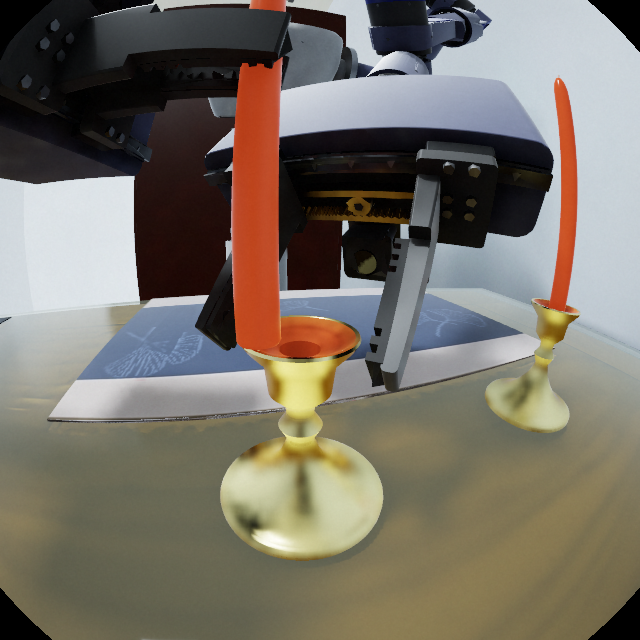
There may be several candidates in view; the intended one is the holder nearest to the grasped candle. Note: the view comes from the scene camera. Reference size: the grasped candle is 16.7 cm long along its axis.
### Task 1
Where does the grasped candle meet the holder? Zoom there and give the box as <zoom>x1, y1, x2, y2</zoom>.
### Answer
<zoom>110, 180, 420, 490</zoom>
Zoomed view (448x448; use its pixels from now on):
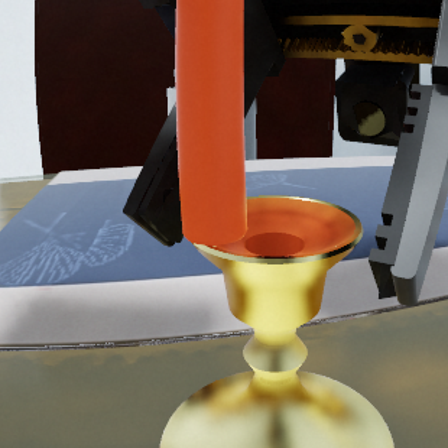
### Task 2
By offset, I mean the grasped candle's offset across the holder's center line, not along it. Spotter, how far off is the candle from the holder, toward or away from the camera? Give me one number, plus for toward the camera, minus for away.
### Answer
+8.3 mm
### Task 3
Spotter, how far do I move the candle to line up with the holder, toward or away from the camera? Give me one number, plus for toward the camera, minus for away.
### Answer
-8.3 mm
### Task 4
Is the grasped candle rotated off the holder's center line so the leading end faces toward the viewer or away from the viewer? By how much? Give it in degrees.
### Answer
Toward, 4.5°
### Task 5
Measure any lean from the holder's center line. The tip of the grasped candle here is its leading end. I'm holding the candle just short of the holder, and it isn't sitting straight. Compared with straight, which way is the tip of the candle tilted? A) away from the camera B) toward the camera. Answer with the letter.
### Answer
B
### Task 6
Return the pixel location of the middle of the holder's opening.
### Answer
(274, 220)
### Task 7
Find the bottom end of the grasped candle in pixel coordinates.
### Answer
(215, 235)
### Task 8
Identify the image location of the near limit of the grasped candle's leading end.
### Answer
(213, 246)
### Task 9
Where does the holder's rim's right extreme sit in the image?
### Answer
(350, 219)
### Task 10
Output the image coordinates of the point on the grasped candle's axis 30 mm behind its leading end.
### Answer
(209, 63)
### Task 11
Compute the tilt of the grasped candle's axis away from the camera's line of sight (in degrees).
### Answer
72.0°
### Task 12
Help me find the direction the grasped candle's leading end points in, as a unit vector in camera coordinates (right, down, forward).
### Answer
[0.00, 0.97, 0.24]
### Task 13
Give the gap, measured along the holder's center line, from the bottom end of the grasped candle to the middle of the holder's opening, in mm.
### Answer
0.5 mm
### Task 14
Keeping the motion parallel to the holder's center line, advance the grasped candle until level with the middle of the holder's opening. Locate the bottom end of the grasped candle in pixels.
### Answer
(215, 238)
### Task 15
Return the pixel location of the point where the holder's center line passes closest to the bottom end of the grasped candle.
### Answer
(274, 218)
